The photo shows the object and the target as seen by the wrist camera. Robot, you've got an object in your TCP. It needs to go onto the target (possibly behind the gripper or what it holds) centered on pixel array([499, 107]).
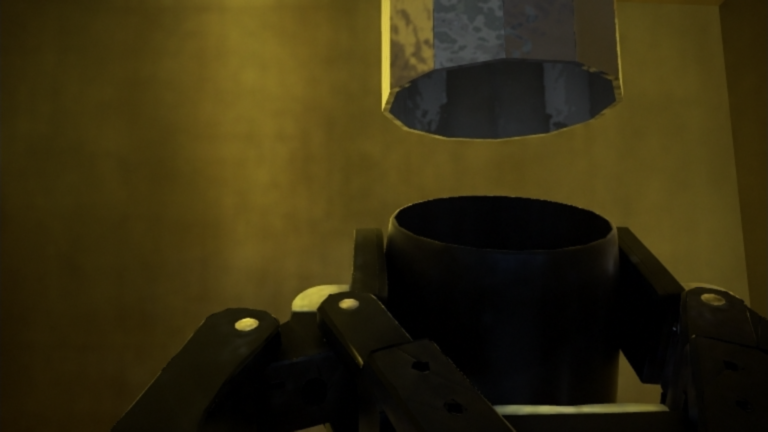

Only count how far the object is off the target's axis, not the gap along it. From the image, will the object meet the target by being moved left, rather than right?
No
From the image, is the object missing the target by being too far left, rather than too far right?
Yes
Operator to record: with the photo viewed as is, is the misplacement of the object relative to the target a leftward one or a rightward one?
Leftward
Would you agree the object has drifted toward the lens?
No
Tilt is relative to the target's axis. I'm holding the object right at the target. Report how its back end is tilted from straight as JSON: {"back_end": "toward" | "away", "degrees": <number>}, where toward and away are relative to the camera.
{"back_end": "away", "degrees": 25}
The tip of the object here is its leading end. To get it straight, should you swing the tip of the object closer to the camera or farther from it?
farther
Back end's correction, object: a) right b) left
a
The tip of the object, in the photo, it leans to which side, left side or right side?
right
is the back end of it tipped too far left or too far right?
left
